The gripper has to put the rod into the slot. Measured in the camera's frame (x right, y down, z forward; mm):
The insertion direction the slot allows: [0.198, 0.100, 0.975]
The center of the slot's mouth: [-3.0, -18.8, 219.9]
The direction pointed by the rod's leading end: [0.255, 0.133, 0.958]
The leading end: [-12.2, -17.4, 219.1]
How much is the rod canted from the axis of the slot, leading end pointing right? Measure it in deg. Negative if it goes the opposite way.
3
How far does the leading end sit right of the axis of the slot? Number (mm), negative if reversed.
-8.9
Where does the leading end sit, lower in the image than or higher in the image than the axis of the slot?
lower
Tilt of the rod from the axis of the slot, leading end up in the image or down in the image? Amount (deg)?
down, 2 degrees
